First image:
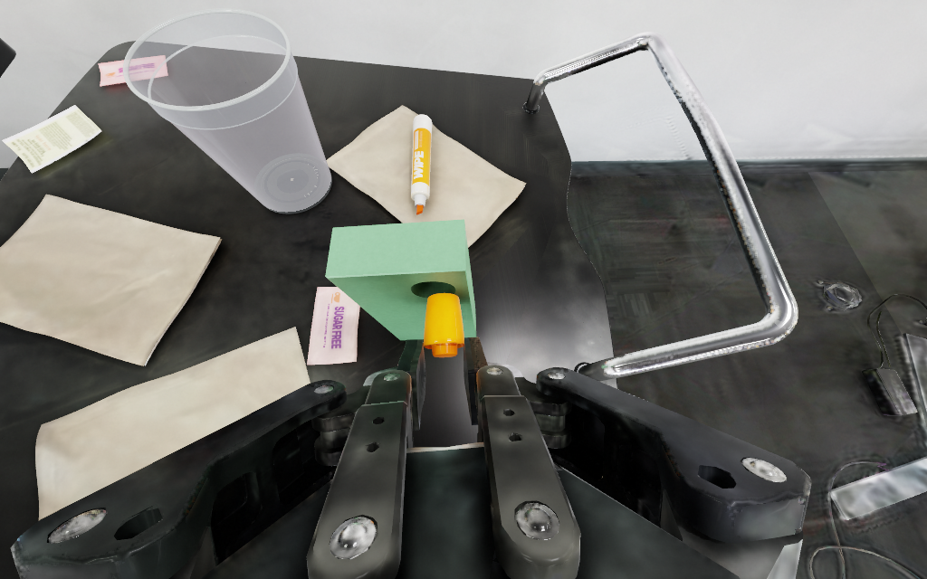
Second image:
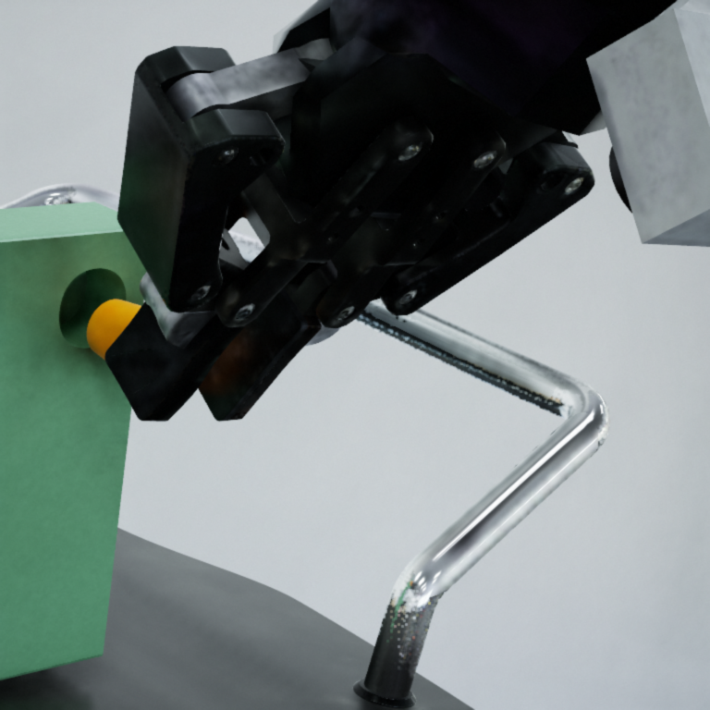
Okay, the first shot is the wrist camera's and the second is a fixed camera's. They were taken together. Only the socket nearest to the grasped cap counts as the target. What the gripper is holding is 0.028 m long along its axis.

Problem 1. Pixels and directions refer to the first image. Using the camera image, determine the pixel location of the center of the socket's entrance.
[433, 290]
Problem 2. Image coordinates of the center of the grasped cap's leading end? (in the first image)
[443, 297]
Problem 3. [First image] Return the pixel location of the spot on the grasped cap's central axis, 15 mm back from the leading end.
[443, 328]
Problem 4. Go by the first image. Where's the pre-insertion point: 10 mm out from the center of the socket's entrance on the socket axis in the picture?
[433, 310]
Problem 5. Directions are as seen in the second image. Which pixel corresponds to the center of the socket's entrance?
[93, 308]
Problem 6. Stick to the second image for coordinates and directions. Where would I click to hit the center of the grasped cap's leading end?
[109, 326]
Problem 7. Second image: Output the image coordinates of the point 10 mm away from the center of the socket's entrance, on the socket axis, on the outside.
[117, 320]
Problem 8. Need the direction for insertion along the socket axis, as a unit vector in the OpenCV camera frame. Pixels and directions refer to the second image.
[-0.68, -0.30, 0.67]
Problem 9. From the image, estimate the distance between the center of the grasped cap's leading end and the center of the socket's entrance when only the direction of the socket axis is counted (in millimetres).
2.2
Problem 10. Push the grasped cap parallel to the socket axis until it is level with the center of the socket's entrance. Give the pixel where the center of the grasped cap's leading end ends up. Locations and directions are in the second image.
[103, 324]
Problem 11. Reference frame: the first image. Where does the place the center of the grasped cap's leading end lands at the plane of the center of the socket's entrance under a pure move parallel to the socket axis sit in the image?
[443, 293]
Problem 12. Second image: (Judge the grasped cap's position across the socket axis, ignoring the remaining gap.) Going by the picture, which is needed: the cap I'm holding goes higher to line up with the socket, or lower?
higher
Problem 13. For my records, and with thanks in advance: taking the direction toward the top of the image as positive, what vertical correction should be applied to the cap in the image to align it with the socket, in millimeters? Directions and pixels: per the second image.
+2.4 mm
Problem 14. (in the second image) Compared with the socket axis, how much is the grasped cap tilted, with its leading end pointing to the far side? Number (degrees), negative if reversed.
-1
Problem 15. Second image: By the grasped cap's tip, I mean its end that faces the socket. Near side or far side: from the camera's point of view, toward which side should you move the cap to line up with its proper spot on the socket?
Near side
